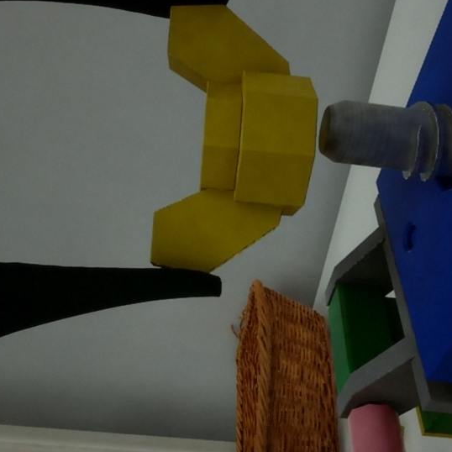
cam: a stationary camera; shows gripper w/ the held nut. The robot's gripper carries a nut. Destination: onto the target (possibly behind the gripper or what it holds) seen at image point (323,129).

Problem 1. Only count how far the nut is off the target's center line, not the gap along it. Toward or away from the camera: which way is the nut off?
Away from the camera
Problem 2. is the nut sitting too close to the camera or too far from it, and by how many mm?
too far from the camera, 3.3 mm
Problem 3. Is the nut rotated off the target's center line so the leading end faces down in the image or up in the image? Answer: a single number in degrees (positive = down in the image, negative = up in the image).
-2
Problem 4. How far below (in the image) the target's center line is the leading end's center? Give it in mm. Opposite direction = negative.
5.7
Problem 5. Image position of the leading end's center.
(303, 149)
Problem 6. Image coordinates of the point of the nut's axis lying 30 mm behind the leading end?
(191, 139)
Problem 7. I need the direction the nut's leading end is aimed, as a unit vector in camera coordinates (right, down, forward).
[0.99, 0.07, 0.07]
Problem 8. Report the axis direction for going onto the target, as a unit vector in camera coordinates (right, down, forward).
[0.99, 0.11, 0.06]
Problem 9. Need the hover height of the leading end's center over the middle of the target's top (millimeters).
4.1 mm
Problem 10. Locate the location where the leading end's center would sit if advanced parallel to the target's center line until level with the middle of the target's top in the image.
(317, 151)
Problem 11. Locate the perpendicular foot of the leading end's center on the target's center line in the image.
(308, 127)
